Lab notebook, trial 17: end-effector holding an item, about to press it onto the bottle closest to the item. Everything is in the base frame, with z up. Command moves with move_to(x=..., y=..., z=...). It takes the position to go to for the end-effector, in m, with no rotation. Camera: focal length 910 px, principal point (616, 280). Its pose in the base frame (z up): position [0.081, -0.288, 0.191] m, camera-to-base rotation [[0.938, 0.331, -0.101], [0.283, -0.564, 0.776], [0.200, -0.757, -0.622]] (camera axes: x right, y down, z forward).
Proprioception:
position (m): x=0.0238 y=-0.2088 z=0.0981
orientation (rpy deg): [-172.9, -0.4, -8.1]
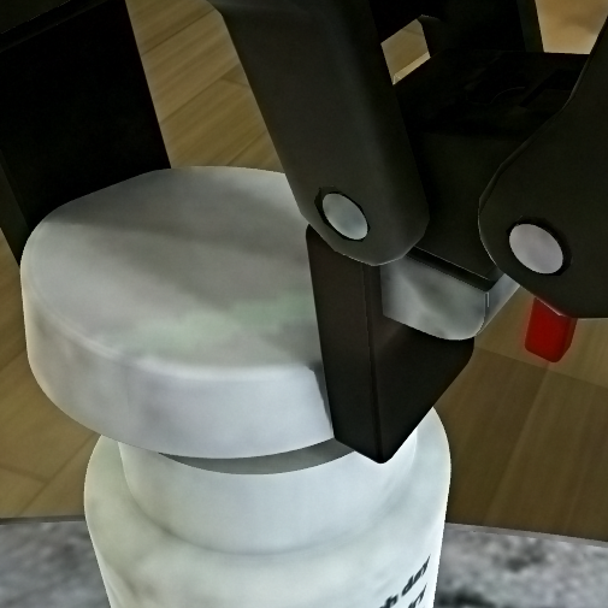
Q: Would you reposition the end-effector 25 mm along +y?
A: move_to(x=0.0238, y=-0.1838, z=0.0981)
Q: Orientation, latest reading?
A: [-172.9, -0.4, -8.1]
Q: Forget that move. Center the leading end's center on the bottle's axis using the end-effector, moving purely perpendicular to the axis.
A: move_to(x=0.0277, y=-0.2068, z=0.0981)
